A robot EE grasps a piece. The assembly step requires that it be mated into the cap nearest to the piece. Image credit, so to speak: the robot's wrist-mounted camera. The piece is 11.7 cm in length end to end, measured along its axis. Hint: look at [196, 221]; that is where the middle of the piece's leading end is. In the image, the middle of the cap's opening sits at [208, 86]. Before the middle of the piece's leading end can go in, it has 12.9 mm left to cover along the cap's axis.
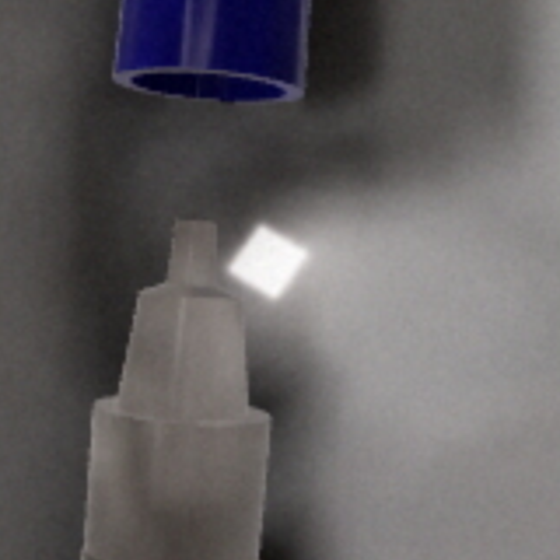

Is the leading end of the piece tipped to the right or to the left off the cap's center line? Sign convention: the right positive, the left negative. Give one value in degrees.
-0.6
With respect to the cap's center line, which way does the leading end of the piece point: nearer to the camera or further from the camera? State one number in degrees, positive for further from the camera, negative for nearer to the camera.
1.1
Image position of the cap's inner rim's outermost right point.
[286, 94]
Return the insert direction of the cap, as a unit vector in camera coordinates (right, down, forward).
[0.09, -1.00, 0.01]
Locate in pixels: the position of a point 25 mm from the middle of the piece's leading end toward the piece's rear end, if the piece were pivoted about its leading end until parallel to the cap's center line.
[174, 473]
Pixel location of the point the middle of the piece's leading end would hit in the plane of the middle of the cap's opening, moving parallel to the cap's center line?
[207, 90]
